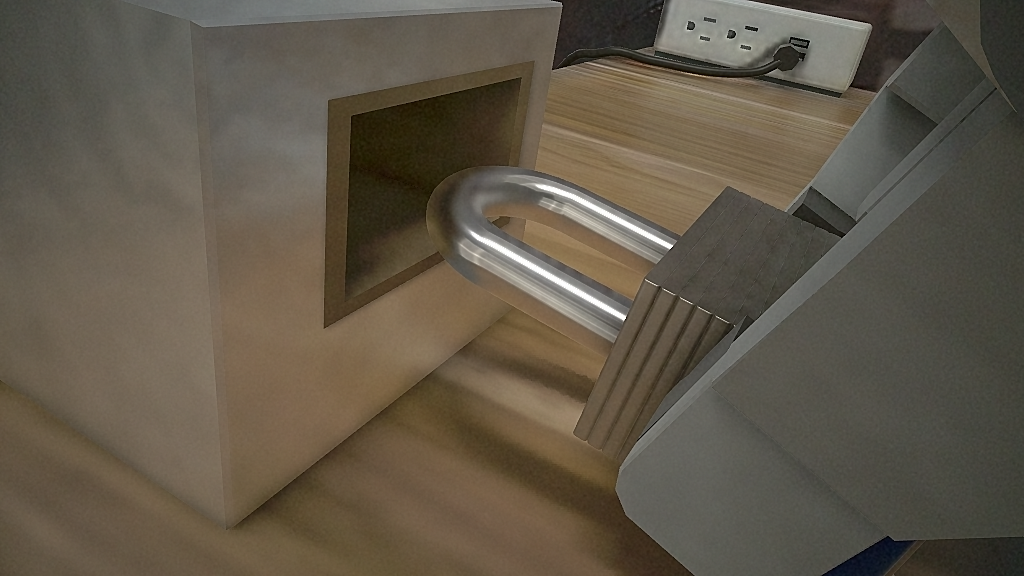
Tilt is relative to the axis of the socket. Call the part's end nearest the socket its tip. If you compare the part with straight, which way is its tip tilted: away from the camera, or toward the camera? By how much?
Toward the camera, 4 degrees

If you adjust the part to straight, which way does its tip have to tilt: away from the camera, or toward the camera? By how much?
Away from the camera, 4 degrees

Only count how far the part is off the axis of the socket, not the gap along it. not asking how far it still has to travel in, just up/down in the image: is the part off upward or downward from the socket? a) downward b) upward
a

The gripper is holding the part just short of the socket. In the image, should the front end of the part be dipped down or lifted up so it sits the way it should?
down

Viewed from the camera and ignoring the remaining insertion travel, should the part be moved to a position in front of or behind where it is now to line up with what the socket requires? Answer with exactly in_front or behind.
behind

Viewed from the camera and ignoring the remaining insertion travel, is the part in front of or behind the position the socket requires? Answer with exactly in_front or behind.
in_front
